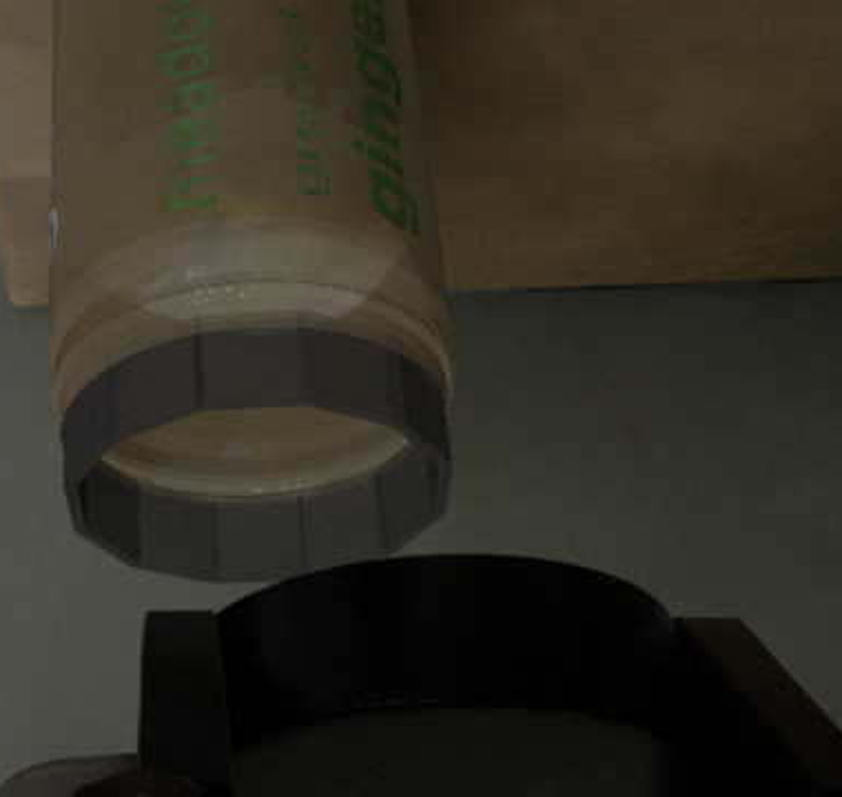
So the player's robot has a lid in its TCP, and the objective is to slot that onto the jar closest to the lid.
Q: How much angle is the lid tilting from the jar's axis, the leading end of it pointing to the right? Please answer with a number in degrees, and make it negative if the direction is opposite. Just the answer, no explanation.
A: 1
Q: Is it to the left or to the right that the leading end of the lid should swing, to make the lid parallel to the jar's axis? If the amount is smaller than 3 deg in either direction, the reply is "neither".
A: neither
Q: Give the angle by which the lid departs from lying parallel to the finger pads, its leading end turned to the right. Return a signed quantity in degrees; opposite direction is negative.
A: 0
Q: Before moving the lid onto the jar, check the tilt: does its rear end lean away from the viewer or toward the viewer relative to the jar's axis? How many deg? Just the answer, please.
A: Away, 1 deg
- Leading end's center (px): (428, 653)
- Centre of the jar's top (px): (258, 500)
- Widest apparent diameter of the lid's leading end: 486 px
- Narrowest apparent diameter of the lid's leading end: 178 px
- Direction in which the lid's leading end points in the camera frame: [0.00, -0.86, 0.50]
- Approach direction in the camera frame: [-0.02, -0.85, 0.53]
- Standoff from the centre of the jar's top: 19.3 mm
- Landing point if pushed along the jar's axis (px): (410, 488)
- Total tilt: 2 deg
